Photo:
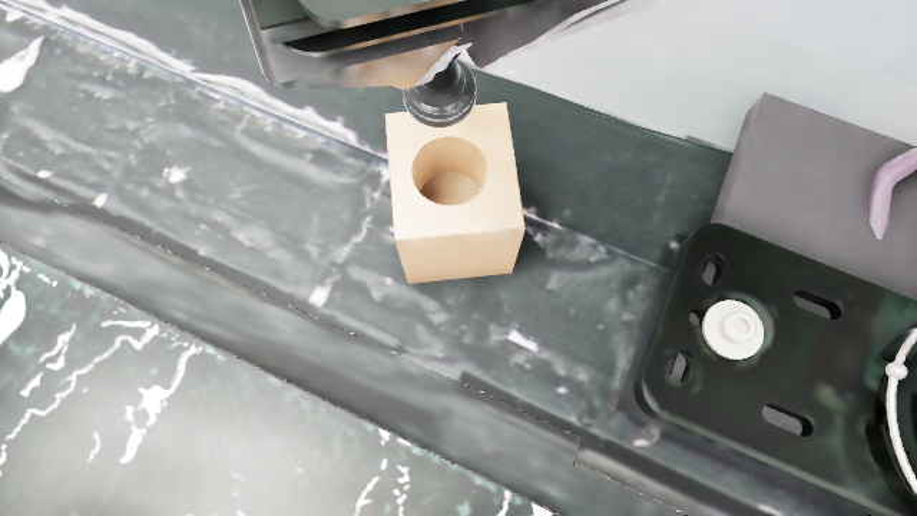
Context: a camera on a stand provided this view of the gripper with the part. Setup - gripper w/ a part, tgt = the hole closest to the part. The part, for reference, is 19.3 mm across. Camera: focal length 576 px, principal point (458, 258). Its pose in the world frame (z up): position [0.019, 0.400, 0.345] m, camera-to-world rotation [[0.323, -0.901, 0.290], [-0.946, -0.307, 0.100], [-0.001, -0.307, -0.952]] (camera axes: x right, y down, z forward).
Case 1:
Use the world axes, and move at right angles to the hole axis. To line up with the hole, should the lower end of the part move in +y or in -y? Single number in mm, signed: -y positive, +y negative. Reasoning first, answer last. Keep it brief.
Move right ≈ 1.9 mm, along [0.37, -0.93, 0.00]
Move away from the camera ≈ -7.7 mm, along [0.93, 0.37, 0.00]
y: 1.9 × -0.93 + -7.7 × 0.37 = -4.6 mm
Answer: 4.6
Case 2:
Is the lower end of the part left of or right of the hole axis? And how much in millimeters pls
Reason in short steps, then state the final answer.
Bottom at (439, 95), hole at (449, 170)
Gap along the axis ≈ 28.5 mm
Pushed straight in, it lands at (442, 148)
Its miss has a component of 6.0 px left
Scale that way ≈ 3.23 px/mm
Offset = 6.0 / 3.23 = 1.9 mm
Answer: Left, 1.9 mm
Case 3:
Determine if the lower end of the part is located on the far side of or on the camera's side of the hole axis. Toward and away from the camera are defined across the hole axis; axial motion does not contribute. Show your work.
Bottom at (439, 95), hole at (449, 170)
Gap along the axis ≈ 28.5 mm
Pushed straight in, it lands at (442, 148)
Its miss has a component of 22.4 px away from the camera
Scale that way ≈ 2.91 px/mm
Offset = 22.4 / 2.91 = 7.7 mm
Answer: Far side
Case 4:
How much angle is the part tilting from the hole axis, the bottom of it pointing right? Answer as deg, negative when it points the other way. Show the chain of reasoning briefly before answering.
Bottom at (439, 95)
10 mm back along its center line: (438, 74)
If it were straight, that would be at (438, 72)
The difference has a component of 0.4 px right
At about 4.04 px/mm, that's 0.4 / 4.04 = 0.1 mm
Its top leans asin(0.1 / 10) = 1° that way, so its bottom points left
Answer: -1
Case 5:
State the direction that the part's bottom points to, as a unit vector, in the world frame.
[0.05, 0.03, -1.00]
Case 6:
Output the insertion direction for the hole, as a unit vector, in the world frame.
[0.00, 0.00, -1.00]
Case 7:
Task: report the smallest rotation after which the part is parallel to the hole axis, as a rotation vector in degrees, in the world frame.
[-2, 3, 0]
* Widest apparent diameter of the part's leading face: 73 px
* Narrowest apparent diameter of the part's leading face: 65 px
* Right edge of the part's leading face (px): (476, 94)
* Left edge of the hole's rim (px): (411, 172)
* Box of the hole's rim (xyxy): [411, 136, 487, 205]
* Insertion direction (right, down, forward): [0.00, 0.31, 0.95]
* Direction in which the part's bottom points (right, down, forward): [-0.01, 0.25, 0.97]
